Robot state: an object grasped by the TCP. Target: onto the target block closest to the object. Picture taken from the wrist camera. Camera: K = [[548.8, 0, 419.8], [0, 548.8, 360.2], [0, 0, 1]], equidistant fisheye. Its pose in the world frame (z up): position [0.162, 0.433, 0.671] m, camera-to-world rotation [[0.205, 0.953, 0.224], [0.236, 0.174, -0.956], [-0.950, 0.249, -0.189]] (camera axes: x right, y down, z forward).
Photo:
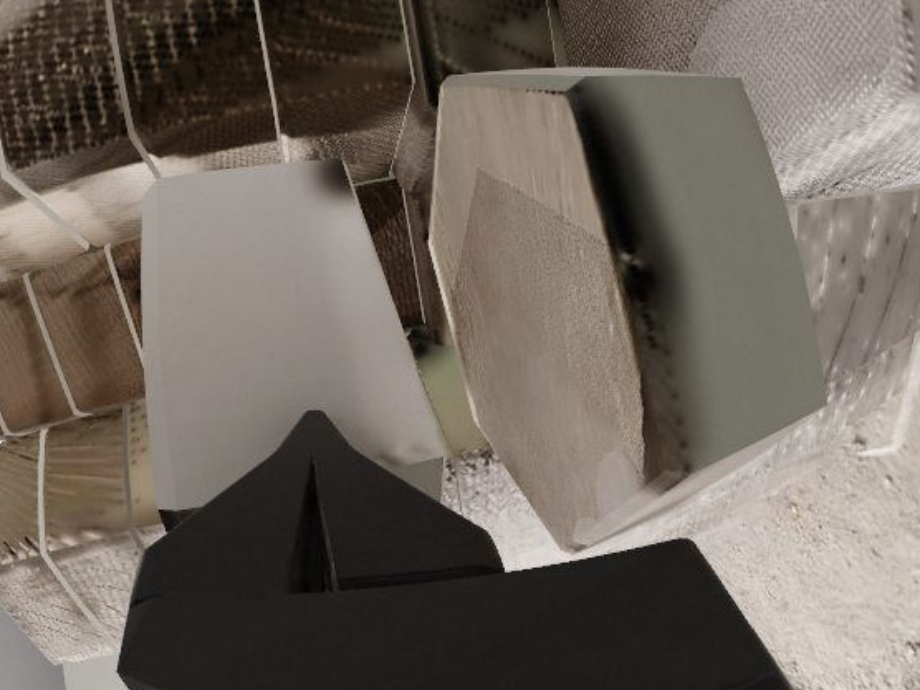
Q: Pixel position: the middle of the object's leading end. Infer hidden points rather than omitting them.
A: [354, 419]
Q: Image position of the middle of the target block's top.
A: [505, 314]
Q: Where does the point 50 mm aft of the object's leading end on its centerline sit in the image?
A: [243, 439]
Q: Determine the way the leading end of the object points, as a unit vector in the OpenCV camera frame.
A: [0.93, -0.16, 0.32]
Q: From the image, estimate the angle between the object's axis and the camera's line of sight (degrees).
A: 79°
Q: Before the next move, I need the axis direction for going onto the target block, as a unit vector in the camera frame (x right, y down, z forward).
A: [0.95, -0.25, 0.19]
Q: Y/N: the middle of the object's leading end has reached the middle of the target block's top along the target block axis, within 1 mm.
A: No
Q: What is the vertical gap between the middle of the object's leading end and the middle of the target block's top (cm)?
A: 7.1 cm
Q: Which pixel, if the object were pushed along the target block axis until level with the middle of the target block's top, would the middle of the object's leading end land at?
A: [501, 378]
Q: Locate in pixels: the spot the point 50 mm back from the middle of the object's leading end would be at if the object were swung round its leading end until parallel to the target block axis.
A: [247, 447]
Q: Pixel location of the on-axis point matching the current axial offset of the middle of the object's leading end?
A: [340, 356]
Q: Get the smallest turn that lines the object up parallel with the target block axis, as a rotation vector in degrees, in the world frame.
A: [7, 6, 0]
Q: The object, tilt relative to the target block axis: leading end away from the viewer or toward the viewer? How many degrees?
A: Away, 8°
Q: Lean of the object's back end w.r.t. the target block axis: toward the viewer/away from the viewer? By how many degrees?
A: Toward, 8°
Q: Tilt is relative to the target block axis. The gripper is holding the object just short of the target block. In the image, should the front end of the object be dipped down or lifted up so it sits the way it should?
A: up
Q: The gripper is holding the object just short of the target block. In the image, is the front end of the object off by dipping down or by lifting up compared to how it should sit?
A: down
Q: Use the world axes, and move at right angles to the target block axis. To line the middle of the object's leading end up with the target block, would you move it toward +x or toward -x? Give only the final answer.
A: -x
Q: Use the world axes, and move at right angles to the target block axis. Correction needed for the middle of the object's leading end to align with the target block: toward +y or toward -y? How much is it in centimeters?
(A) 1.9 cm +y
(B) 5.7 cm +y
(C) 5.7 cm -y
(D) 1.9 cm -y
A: A
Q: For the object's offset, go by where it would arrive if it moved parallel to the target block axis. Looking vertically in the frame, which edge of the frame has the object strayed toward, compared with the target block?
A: The bottom edge
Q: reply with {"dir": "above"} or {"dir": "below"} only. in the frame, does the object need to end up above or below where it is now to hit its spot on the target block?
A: {"dir": "above"}
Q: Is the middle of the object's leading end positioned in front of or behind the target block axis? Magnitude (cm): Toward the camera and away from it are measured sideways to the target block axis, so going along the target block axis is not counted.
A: Behind, 2.7 cm
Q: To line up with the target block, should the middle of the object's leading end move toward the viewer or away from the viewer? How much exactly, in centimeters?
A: Toward, 2.7 cm
